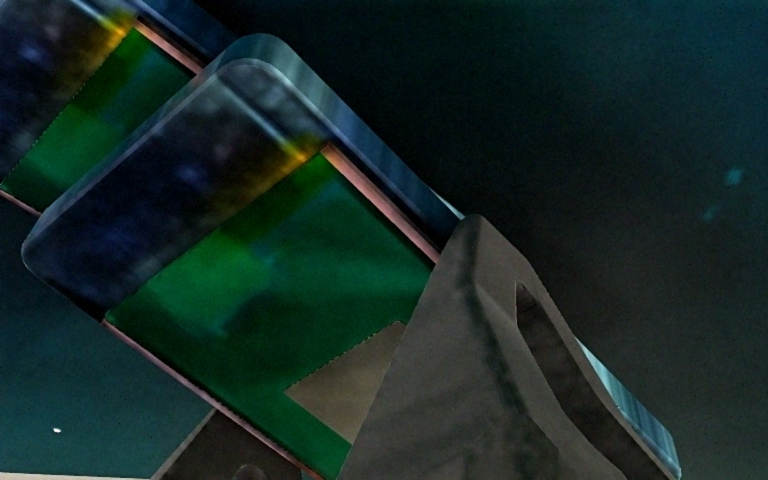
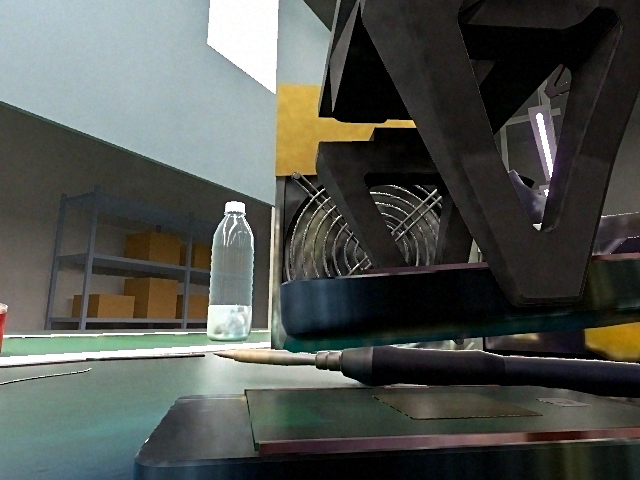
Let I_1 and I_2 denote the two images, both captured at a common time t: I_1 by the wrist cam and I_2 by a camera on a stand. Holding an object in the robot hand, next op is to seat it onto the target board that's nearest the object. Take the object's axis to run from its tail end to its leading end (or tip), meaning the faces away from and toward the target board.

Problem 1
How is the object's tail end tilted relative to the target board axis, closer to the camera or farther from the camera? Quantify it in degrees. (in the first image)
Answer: closer, 8.3 degrees
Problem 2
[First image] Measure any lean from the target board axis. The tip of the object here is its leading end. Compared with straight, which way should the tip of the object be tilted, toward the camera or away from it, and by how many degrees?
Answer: Toward the camera, 8.3°
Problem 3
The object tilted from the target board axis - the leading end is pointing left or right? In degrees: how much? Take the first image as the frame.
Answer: left, 0.3 degrees
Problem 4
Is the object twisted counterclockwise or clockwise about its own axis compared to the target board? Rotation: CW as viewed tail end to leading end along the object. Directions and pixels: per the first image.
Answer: clockwise
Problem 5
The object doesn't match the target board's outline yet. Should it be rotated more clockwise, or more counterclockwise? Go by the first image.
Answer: It should be rotated more counterclockwise.
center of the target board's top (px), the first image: (256, 244)
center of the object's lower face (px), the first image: (381, 329)
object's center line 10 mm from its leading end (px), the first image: (378, 370)
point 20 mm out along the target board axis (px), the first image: (233, 326)
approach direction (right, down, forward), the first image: [0.09, -0.71, 0.70]
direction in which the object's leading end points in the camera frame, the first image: [0.06, -0.61, 0.79]
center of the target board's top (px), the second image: (440, 403)
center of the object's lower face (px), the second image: (489, 332)
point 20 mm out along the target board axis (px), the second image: (437, 311)
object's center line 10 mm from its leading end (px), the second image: (482, 295)
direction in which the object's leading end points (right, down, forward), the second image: [0.09, 0.95, -0.29]
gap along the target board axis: 14.9 mm
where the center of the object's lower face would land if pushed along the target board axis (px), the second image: (492, 391)
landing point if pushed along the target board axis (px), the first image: (388, 268)
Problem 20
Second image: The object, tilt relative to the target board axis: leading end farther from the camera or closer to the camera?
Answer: closer
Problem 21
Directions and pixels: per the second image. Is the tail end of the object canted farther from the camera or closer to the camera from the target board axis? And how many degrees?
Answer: farther, 4.2 degrees
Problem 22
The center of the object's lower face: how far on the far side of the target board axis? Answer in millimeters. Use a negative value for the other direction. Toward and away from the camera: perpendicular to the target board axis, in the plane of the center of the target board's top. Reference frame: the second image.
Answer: +22.8
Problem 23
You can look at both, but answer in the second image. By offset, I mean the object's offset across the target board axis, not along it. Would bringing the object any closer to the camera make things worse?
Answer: No
